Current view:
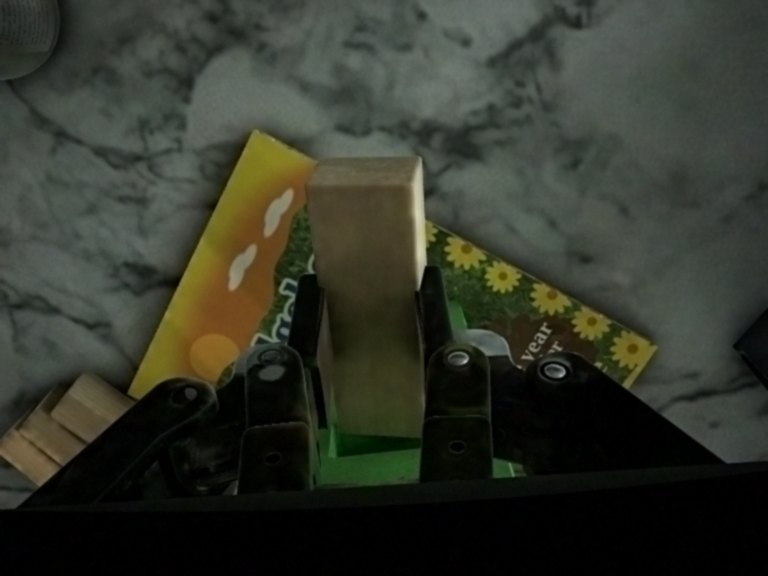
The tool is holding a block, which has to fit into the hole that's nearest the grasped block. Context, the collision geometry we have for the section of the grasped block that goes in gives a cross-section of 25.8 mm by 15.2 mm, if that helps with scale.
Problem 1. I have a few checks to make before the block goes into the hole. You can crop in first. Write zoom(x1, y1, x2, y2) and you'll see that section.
zoom(120, 70, 570, 520)
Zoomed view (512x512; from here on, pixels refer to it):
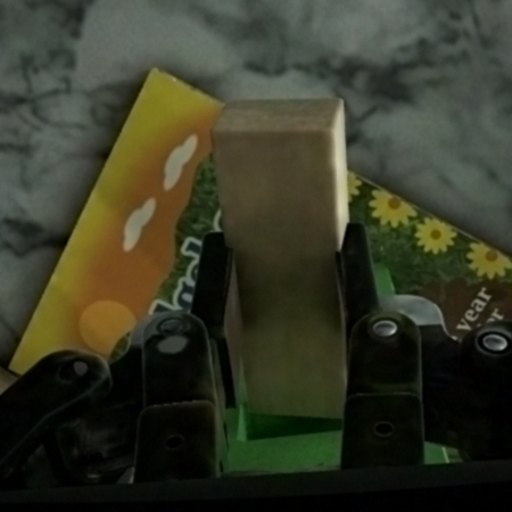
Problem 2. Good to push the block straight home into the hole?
No. Swing the block's rear end 13.7° further from the camera, pivoting on its leading end. Roll it 12.0° anticlockwise, as seen from its rear end. Move the block 0.0028 m further from the camera. Then guide it straight in.
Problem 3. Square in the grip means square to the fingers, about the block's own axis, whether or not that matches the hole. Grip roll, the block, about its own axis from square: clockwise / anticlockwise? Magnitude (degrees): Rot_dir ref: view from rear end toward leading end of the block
10.9° clockwise
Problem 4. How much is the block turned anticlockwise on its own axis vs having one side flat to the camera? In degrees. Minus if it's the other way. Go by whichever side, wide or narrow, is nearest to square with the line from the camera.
-14.2
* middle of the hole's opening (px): (299, 414)
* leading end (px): (303, 397)
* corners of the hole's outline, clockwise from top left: (240, 402), (358, 388), (364, 427), (236, 442)
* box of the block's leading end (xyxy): [247, 376, 357, 420]
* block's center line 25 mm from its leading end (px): (293, 316)
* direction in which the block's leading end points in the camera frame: [0.09, 0.85, 0.52]
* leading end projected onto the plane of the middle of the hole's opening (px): (306, 418)
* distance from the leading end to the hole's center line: 0.0032 m
